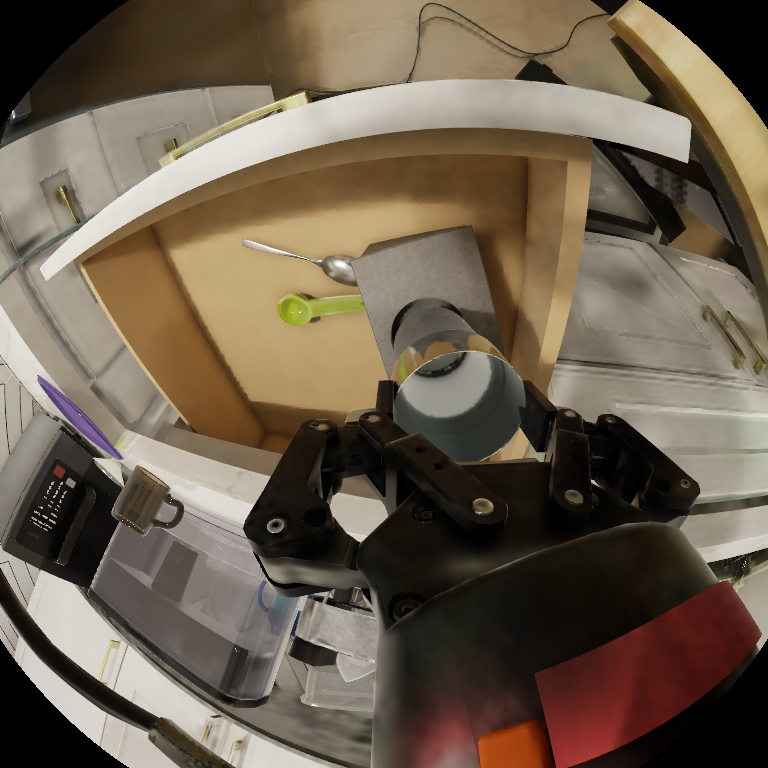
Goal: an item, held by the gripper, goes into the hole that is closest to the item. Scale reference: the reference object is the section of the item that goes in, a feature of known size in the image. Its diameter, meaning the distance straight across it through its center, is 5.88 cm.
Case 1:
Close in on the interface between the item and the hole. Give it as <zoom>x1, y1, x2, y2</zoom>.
<zoom>290, 220, 520, 450</zoom>
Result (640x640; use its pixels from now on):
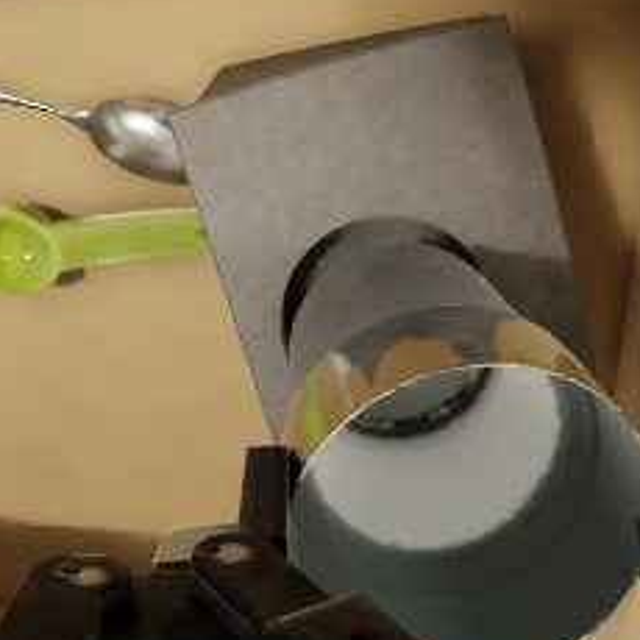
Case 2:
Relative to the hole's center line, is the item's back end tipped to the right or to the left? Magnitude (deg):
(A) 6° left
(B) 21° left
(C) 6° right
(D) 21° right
C
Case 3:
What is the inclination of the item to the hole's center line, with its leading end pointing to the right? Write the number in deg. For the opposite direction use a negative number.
-6
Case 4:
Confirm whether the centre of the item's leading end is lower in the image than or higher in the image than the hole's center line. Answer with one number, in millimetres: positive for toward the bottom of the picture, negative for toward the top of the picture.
3
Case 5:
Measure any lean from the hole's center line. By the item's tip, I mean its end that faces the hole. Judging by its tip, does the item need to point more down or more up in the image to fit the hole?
down
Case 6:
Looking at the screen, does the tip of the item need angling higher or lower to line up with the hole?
Lower
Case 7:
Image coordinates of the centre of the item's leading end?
[396, 341]
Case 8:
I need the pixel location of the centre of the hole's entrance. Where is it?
[388, 324]
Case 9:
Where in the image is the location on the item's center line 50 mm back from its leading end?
[429, 423]
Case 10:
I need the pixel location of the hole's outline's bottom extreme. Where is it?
[384, 427]
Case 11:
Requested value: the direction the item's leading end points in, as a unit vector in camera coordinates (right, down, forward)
[-0.01, -0.47, 0.88]
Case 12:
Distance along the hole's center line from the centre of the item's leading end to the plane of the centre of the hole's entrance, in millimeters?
Hard to tell from nearly end-on: roughly 0 to 20 mm. A side view would help.
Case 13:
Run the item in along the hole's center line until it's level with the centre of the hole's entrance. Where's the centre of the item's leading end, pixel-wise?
[395, 336]
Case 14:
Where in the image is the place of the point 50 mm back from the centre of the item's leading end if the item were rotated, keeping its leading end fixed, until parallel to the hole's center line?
[406, 394]
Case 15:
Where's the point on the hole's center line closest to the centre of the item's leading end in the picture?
[389, 328]
